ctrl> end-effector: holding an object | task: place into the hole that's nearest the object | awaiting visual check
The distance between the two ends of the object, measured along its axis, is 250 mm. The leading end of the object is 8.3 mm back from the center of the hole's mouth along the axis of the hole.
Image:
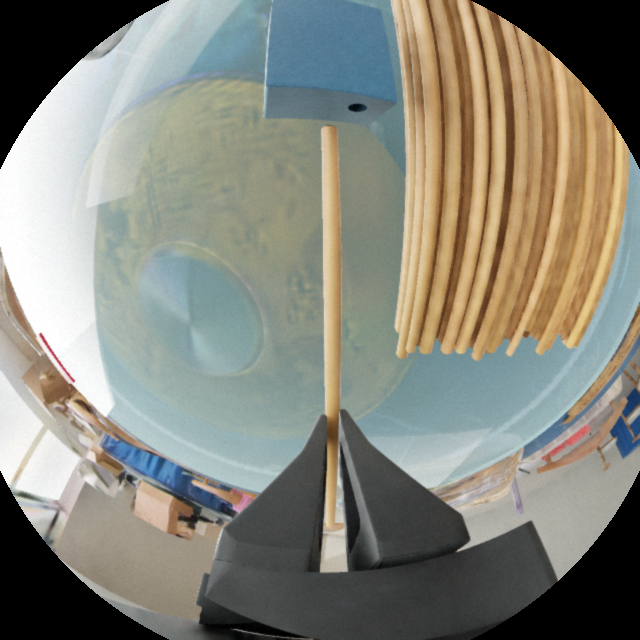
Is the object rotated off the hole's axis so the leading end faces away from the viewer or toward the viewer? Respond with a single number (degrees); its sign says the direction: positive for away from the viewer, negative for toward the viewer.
0

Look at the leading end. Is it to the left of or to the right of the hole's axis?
Left

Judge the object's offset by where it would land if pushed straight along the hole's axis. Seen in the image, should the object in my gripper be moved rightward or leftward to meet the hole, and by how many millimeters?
Rightward, 9.8 mm

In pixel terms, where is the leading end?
(329, 127)

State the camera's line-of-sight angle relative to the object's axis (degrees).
65

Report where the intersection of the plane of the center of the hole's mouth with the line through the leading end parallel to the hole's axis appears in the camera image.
(328, 107)

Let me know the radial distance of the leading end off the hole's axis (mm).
9.8
